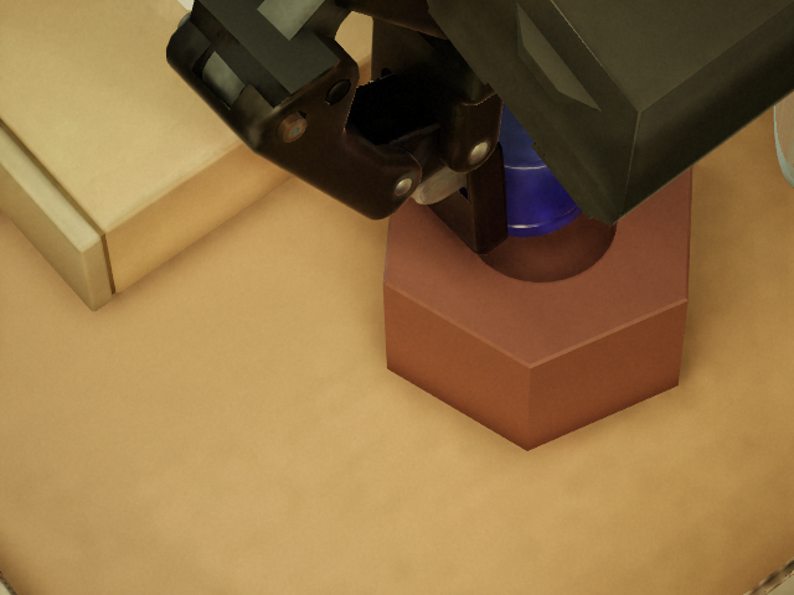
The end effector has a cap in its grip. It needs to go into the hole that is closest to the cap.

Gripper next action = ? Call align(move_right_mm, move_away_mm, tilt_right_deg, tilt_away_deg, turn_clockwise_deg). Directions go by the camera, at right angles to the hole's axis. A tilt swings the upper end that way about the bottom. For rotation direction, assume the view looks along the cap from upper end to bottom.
align(3.2, -4.9, 4, -5, 0)
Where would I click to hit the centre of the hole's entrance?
(539, 216)
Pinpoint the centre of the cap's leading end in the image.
(525, 182)
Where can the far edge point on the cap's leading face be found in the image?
(528, 125)
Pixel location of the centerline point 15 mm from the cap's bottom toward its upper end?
(521, 136)
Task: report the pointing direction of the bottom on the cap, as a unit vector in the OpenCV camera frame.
[0.09, 0.58, 0.81]
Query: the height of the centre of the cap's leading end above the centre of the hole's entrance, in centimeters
0.5 cm
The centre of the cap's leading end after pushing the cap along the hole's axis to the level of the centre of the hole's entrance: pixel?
(525, 195)
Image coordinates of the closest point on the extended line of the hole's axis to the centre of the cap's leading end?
(540, 202)
